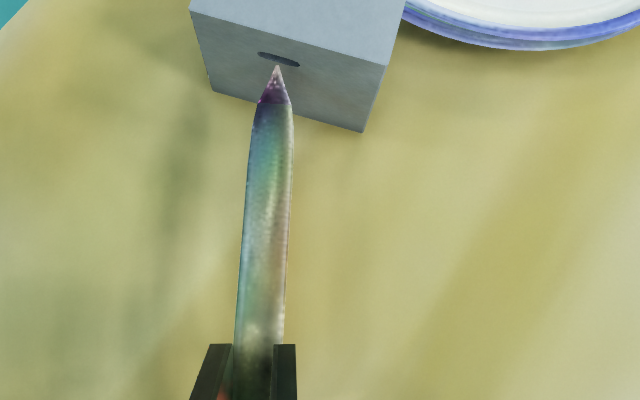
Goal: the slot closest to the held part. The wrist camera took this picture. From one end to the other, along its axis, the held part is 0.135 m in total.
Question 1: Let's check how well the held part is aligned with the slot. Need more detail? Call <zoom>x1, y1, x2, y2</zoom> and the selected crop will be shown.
<zoom>190, 0, 360, 170</zoom>
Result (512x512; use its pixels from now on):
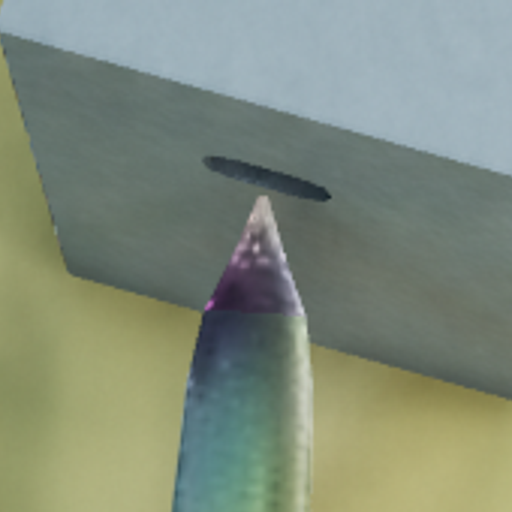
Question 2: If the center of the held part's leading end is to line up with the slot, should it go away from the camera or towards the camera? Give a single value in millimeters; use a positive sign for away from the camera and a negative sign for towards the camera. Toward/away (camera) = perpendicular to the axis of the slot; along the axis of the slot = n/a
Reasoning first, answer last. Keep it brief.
Leading end at (263, 195), slot at (266, 178)
Gap along the axis ≈ 1.7 mm
Pushed straight in, it lands at (267, 183)
Its miss has a component of 4.0 px away from the camera
Scale that way ≈ 4.14 px/mm
Offset = 4.0 / 4.14 = 1.0 mm
So: -1.0
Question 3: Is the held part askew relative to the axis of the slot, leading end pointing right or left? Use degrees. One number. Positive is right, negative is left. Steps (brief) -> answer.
Leading end at (263, 195)
30 mm back along its center line: (245, 438)
If it were straight, that would be at (185, 426)
The difference has a component of 60.3 px right
At about 9.04 px/mm, that's 60.3 / 9.04 = 6.7 mm
Its tail end leans asin(6.7 / 30) = 13° that way, so its leading end points left
So: -13
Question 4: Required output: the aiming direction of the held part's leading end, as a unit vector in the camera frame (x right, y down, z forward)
[0.05, -0.97, 0.24]
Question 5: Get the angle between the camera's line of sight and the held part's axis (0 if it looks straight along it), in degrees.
62°
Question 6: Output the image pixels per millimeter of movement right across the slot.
8.7
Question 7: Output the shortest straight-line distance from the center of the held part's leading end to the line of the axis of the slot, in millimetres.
1.0 mm
